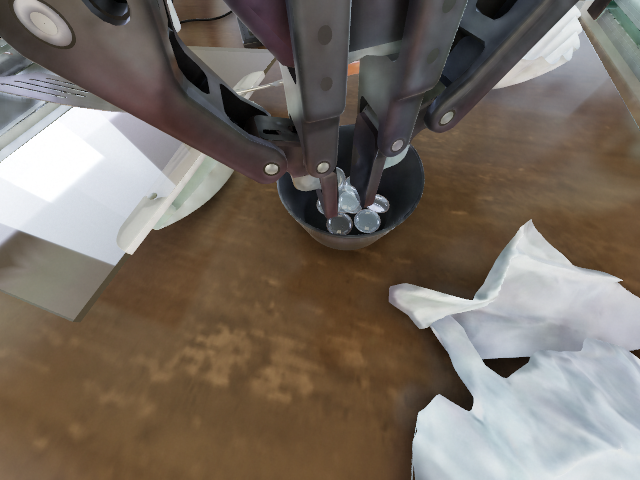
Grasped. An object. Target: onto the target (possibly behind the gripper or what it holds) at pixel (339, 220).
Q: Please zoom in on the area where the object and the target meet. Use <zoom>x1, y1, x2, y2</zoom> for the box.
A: <zoom>290, 160, 390, 260</zoom>
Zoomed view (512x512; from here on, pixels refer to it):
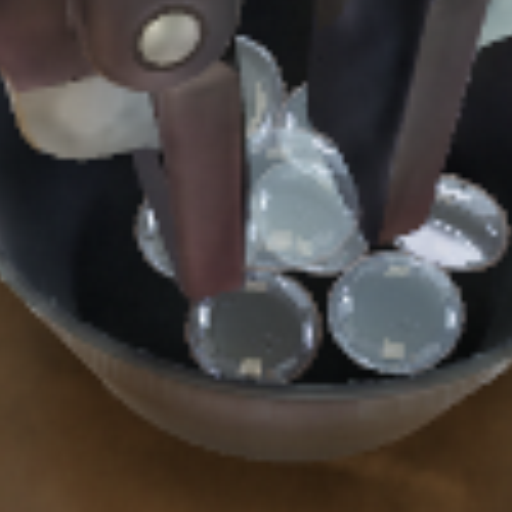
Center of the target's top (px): (254, 307)
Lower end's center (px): (279, 216)
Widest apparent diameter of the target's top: 83 px
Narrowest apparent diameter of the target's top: 71 px
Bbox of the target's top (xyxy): [213, 272, 296, 343]
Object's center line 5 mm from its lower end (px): (279, 188)
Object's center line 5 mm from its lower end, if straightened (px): (281, 190)
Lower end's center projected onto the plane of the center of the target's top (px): (269, 315)
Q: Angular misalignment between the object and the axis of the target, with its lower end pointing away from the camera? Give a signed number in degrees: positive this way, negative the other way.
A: -4.0
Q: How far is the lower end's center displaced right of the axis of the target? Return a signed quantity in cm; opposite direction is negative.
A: +0.2
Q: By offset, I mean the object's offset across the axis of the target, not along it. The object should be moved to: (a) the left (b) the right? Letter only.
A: a
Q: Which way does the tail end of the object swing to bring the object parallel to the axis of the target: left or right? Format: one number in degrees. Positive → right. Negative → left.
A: +3.4
